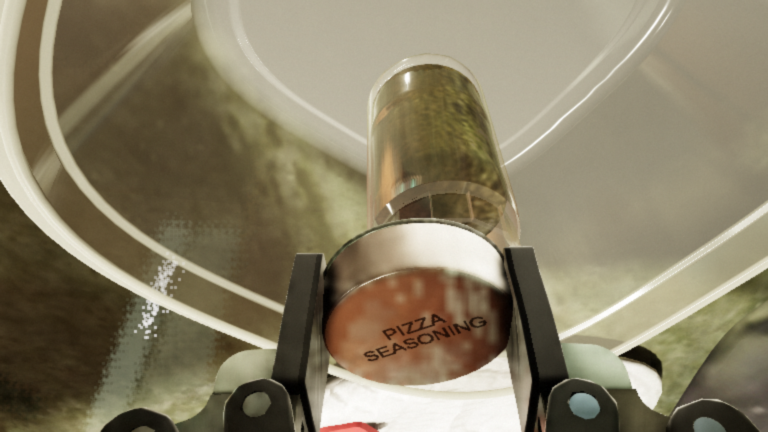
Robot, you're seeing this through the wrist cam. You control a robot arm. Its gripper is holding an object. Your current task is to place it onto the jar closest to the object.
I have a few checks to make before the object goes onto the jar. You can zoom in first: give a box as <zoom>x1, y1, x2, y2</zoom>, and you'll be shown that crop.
<zoom>220, 50, 560, 390</zoom>
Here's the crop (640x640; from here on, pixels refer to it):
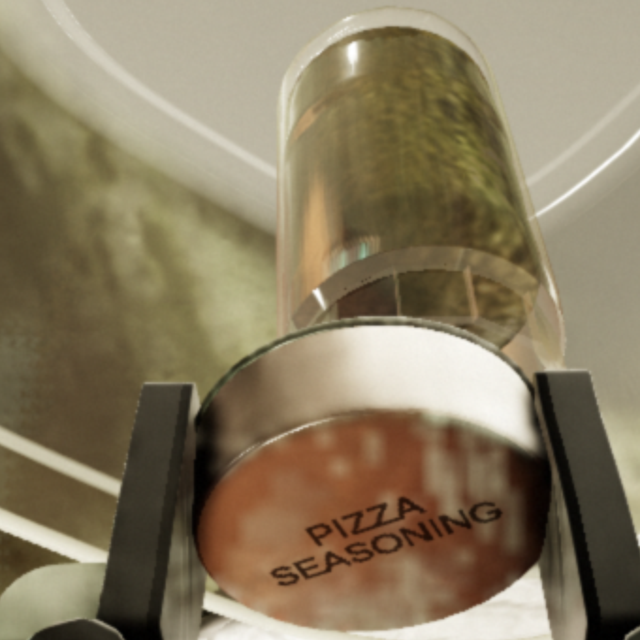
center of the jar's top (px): (431, 421)
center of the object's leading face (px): (366, 442)
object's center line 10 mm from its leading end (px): (372, 504)
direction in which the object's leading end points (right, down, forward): [-0.04, -0.67, 0.74]
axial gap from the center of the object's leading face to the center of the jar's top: 7 mm
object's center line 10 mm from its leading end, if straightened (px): (371, 503)
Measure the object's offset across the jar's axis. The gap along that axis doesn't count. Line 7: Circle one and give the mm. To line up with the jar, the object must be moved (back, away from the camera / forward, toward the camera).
Back, away from the camera, 5 mm
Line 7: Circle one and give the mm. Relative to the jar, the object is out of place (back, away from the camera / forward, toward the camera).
Forward, toward the camera, 5 mm
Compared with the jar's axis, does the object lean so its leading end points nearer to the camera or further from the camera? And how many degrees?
1 degree nearer
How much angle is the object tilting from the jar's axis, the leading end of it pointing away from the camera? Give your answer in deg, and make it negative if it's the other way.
-1
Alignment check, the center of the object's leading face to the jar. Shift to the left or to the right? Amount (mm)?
9 mm right
